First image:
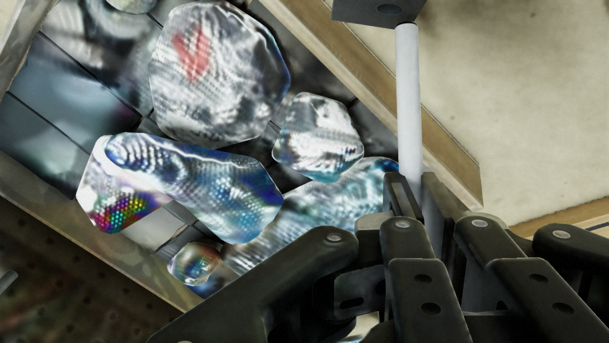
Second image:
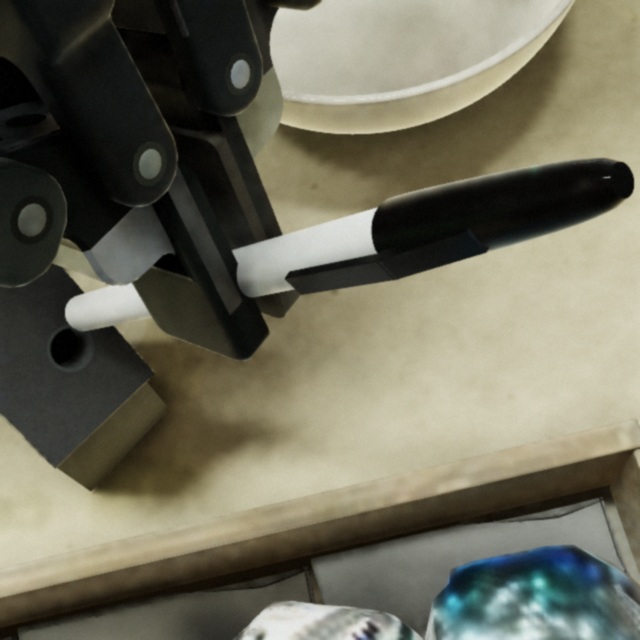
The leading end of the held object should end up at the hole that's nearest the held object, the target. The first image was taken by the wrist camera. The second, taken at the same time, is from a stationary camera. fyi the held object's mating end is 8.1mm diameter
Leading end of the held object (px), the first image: (406, 25)

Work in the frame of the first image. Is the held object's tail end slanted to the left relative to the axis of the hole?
No
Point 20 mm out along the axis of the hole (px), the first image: (381, 62)
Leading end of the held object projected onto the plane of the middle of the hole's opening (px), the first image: (409, 4)
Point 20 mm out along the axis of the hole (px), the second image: (94, 356)
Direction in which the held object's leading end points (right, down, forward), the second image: [-0.56, 0.08, 0.82]
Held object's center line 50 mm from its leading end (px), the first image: (410, 165)
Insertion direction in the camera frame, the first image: [0.15, -0.99, 0.06]
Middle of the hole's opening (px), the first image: (389, 9)
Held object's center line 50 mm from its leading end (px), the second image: (178, 289)
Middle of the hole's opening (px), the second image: (70, 348)

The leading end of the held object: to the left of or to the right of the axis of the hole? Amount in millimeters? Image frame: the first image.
Right, 6.6 mm

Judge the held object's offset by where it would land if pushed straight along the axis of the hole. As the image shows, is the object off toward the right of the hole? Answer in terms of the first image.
Yes

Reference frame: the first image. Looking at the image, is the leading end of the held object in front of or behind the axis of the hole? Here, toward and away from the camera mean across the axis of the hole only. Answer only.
In front

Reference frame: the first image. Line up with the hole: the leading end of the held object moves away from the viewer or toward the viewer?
Away
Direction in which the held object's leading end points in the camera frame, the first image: [-0.01, -0.99, 0.10]
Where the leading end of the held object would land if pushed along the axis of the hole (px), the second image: (72, 311)

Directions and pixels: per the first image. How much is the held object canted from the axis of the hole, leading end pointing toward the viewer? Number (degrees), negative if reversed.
-1
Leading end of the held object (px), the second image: (80, 313)
